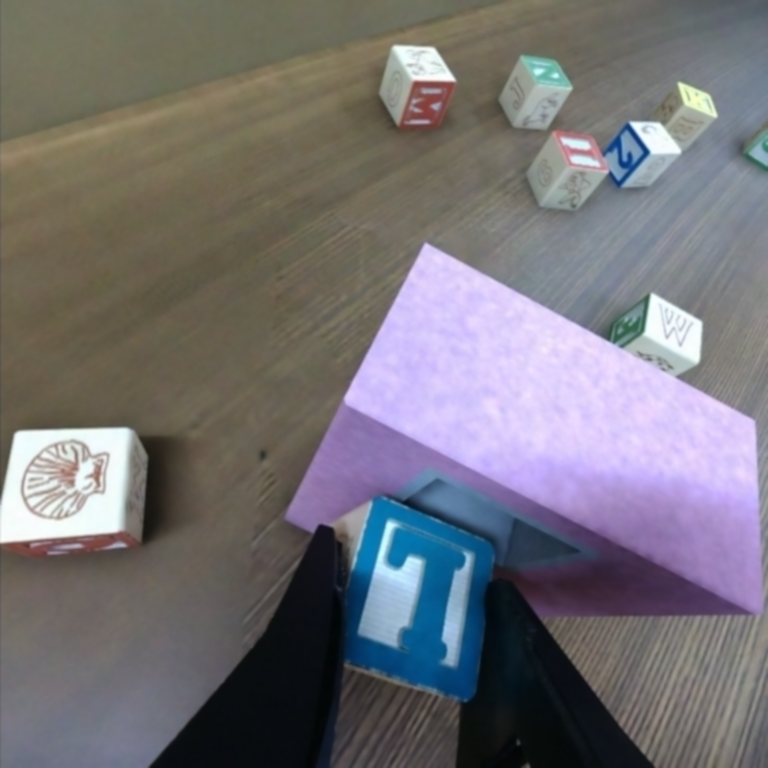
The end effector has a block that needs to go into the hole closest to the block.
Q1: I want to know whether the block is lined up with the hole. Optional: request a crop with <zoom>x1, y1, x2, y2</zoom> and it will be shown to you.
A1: <zoom>200, 308, 660, 768</zoom>
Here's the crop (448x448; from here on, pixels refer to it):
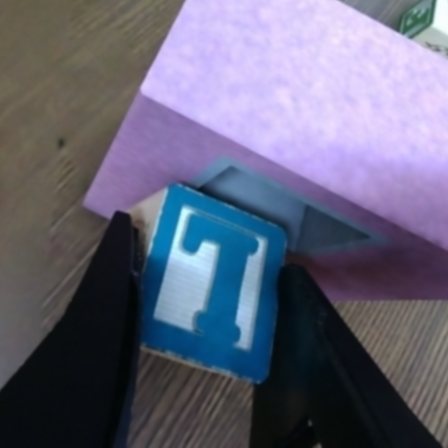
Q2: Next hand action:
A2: Swing the block's tail end 7 deg to the left, pivoting on its leading end. Turn it 7 deg anticlockwise, as seen from its tail end. Move the block 14.1 mm to the right and 10.7 mm nearer to the camera. Then guide it straight in.
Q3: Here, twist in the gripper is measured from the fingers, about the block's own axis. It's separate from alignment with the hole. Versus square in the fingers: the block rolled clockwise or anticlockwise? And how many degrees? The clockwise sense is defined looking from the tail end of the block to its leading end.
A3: Clockwise, 8 deg
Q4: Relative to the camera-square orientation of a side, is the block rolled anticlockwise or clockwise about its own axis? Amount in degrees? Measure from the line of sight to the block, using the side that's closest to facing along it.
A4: Clockwise, 22 deg
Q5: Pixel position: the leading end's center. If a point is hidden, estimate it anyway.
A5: (201, 215)
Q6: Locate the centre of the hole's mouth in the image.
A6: (267, 214)
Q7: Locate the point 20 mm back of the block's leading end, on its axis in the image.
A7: (180, 303)
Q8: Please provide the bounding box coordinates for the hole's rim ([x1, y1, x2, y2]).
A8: [184, 165, 372, 252]
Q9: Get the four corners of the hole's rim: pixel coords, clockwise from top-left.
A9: (184, 197), (231, 165), (372, 237), (294, 252)
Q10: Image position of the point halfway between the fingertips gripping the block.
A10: (201, 255)
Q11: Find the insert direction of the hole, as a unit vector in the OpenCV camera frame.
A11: [0.37, -0.78, 0.51]
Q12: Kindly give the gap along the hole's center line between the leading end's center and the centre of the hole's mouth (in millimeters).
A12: 2.5 mm
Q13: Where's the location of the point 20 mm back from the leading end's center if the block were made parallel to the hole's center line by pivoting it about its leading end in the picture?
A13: (170, 300)
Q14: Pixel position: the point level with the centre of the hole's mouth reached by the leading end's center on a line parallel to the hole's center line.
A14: (205, 206)
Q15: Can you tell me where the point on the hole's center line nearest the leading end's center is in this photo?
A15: (264, 225)
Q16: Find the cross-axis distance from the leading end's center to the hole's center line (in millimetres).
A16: 17.7 mm
